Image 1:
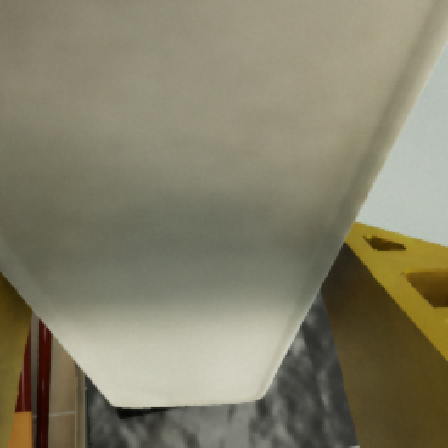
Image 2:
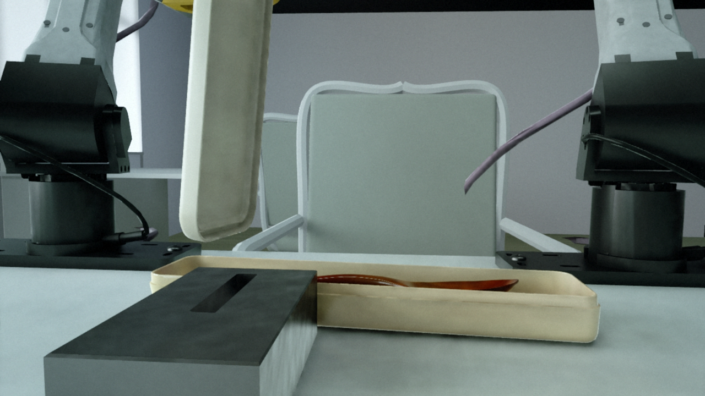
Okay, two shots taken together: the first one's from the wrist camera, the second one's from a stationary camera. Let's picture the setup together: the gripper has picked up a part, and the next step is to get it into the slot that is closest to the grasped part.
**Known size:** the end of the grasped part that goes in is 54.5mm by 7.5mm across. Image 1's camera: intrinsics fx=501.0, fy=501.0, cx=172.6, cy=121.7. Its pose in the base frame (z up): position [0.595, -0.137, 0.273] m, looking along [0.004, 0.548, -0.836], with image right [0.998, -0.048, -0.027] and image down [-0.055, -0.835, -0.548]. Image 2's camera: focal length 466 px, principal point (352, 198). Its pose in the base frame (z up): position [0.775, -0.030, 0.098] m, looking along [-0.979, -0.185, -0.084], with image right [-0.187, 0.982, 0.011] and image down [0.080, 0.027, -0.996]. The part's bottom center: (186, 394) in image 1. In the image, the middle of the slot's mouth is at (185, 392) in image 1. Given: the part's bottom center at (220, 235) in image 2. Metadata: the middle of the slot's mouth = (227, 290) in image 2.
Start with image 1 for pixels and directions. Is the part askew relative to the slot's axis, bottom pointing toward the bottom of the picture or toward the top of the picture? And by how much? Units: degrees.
Down, 5 degrees

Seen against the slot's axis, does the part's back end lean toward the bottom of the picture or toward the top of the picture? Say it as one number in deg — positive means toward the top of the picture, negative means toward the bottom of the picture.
5
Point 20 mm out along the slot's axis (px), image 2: (227, 243)
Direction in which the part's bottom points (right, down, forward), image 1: [0.05, 0.62, 0.79]
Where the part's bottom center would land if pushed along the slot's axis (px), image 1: (187, 400)
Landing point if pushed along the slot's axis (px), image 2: (221, 290)
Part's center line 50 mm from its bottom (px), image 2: (229, 115)

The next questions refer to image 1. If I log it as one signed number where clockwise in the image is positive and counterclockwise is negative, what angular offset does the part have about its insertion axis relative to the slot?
7°

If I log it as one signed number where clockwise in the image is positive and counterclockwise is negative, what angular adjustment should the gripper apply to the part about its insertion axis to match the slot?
-7°
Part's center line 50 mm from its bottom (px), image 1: (182, 361)
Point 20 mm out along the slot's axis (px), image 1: (185, 387)

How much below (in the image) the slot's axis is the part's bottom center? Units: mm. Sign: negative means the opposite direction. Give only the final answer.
2.8

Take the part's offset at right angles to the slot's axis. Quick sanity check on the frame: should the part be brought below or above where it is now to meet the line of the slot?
Above
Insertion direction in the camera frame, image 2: [-0.01, 1.00, 0.08]
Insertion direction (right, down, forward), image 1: [0.03, 0.55, 0.84]
